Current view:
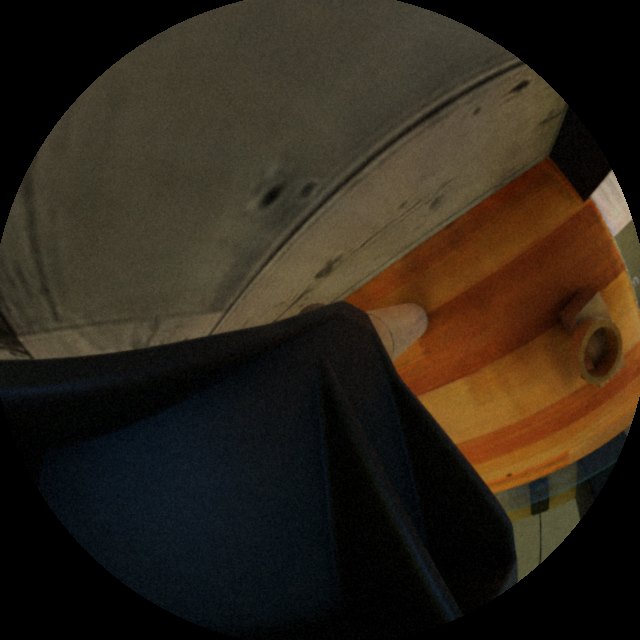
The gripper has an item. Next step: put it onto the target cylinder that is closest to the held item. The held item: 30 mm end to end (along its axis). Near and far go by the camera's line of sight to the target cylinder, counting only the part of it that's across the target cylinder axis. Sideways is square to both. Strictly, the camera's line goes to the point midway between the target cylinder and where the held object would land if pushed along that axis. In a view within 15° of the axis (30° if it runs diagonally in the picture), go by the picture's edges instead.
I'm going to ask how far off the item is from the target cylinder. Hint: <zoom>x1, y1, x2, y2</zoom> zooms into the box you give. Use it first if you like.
<zoom>330, 250, 470, 390</zoom>
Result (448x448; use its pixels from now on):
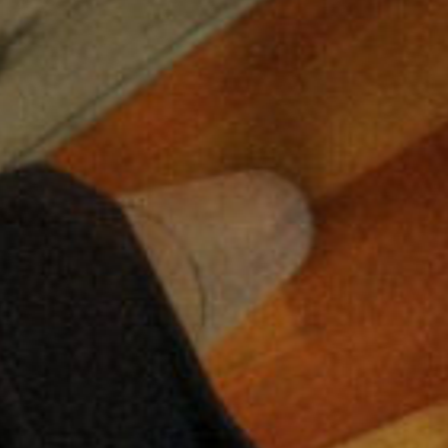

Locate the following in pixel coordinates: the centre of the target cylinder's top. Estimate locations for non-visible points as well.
[107, 304]

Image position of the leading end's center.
[105, 315]

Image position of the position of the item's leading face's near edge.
[194, 268]

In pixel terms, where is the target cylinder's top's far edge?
[31, 341]

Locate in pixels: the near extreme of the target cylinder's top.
[193, 259]

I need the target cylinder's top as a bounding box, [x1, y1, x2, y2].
[20, 201, 205, 402]

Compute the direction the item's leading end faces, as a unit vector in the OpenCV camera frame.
[0.72, 0.13, 0.68]

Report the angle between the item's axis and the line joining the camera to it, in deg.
35.5°

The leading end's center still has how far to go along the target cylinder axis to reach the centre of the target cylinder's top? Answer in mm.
7.5 mm

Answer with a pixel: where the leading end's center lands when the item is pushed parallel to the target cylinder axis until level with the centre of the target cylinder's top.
[128, 303]

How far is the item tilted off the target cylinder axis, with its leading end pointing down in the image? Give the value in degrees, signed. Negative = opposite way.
+17.0

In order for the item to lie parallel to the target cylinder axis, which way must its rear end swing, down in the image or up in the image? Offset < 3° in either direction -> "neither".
down

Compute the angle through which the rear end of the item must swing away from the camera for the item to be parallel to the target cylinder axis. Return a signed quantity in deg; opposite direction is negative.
-2.9

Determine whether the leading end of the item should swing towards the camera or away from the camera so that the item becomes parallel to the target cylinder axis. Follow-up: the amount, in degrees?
away, 2.9°

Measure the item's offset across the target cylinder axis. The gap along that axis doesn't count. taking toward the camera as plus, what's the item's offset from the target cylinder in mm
+3.1 mm

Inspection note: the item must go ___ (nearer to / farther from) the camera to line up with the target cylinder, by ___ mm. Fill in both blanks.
Farther from, 3.1 mm
